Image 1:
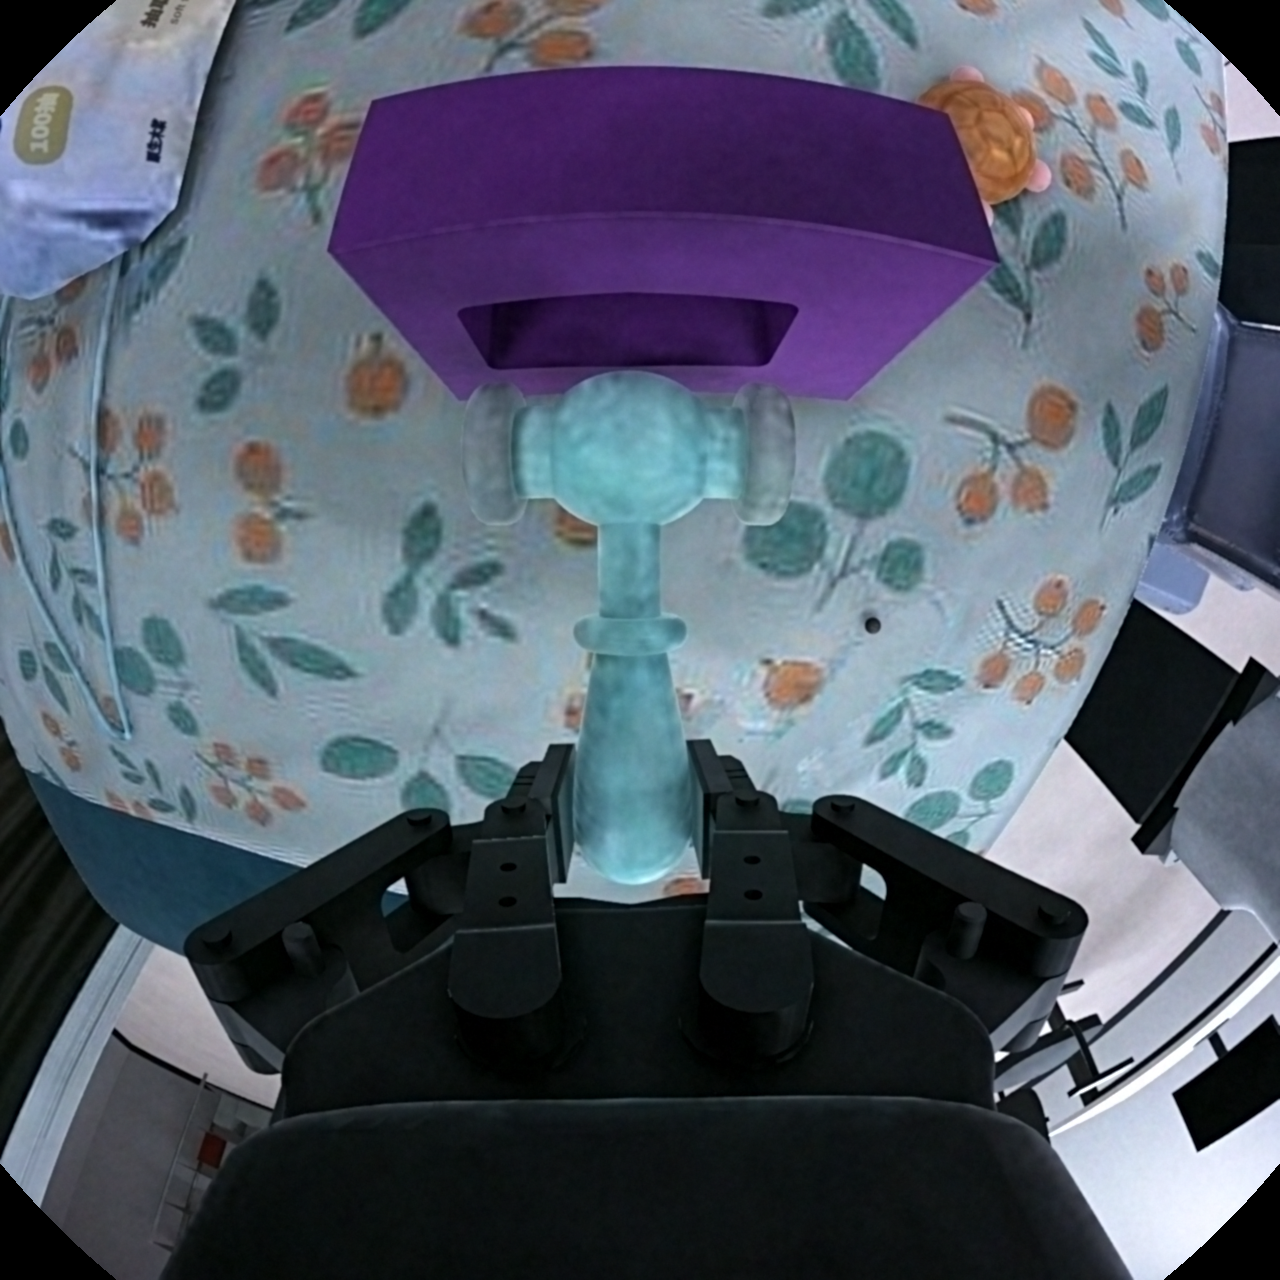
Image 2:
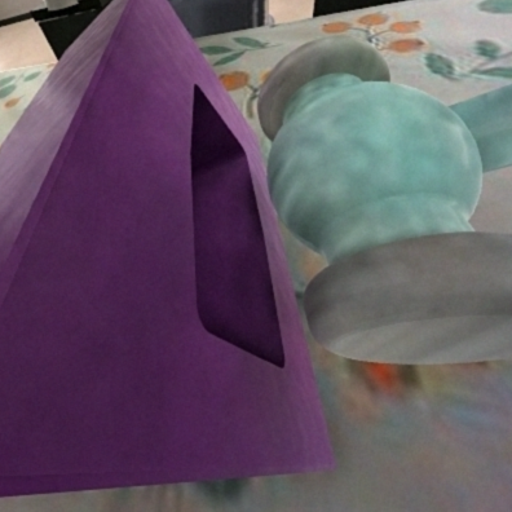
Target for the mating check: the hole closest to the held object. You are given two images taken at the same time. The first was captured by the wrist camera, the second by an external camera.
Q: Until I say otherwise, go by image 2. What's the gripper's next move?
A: Swing the held object's back end 4° toward the top of the picture and 4° to the near side, pivoting on its leading end. Shift the held object 3.7 mm toward the top of the picture and 4.4 mm to the near side. Then push it straight in.

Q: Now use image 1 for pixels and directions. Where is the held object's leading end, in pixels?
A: x=628, y=374

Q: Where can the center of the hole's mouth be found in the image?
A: x=628, y=334

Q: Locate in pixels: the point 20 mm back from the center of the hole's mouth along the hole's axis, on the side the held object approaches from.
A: x=628, y=412

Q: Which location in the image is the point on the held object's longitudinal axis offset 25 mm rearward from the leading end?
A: x=628, y=476

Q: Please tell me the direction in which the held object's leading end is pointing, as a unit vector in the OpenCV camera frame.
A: [0.00, -0.99, -0.15]

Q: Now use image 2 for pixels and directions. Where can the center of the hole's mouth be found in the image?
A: x=232, y=199

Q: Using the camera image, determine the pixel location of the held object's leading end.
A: x=271, y=199

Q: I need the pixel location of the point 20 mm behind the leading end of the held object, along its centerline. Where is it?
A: x=360, y=172

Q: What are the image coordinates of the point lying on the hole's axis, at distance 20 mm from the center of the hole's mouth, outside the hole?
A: x=312, y=167

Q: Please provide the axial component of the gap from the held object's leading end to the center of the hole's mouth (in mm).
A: 8.2

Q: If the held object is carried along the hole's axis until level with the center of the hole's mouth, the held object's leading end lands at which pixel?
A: x=242, y=210

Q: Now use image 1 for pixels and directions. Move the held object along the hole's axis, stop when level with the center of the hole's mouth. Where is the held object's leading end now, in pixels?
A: x=628, y=344

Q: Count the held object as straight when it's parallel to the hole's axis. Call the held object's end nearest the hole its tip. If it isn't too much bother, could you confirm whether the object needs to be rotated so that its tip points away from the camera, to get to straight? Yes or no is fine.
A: Yes

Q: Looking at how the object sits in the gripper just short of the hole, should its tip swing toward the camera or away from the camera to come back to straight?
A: Its tip should swing 5° away from the camera.
